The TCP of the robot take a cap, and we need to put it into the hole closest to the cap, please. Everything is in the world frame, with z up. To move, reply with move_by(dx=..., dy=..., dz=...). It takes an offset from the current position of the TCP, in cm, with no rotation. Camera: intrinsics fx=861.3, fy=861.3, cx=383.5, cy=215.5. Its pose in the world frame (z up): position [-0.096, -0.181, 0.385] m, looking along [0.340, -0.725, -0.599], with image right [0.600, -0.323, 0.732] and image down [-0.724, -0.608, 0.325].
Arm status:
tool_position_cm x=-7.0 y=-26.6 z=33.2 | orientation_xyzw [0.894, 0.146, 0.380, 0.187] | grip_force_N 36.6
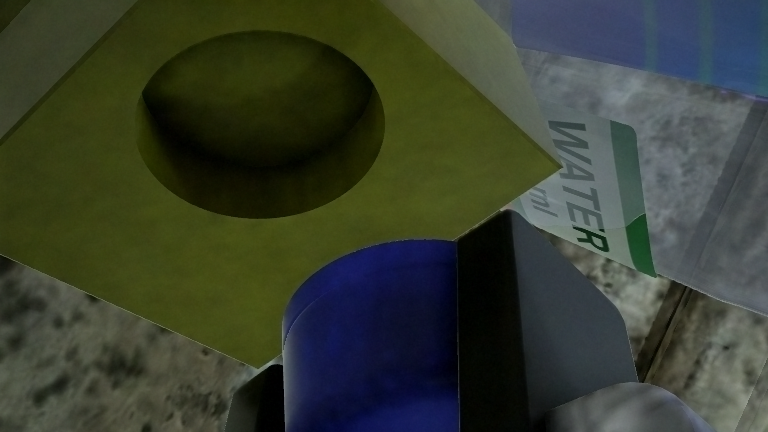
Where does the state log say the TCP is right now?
x=-7.0 y=-26.6 z=33.2
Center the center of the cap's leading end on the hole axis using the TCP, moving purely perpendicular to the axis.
move_by(dx=-0.9, dy=1.4, dz=-0.8)
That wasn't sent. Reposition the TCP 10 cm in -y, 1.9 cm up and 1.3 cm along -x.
move_by(dx=-1.3, dy=-10.0, dz=1.9)
